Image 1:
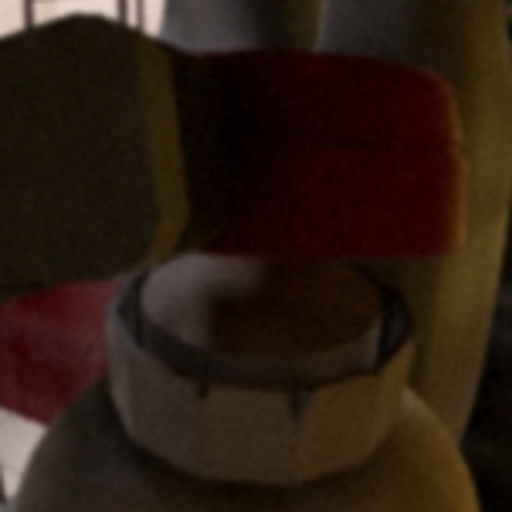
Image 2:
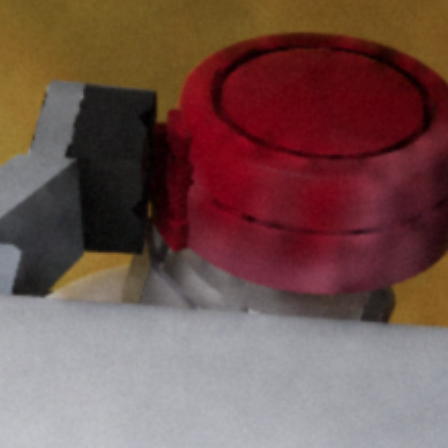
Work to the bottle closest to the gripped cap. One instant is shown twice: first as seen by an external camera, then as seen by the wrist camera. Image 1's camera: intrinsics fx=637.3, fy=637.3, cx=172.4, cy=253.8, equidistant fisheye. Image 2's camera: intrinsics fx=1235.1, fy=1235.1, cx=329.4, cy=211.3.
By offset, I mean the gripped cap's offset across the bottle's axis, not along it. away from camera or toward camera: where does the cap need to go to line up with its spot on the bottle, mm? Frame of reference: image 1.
away from camera, 2.1 mm
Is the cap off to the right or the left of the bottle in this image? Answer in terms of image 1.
The right
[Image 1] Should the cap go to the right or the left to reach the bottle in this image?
The left
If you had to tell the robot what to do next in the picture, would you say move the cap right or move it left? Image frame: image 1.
I'd say move it left.
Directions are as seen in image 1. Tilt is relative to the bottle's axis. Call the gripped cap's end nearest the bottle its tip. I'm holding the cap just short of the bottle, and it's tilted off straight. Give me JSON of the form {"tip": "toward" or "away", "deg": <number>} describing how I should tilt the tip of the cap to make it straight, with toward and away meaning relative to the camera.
{"tip": "away", "deg": 15}
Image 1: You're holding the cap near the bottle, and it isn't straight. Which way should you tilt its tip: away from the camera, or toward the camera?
away
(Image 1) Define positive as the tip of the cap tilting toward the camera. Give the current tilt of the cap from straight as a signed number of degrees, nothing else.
15
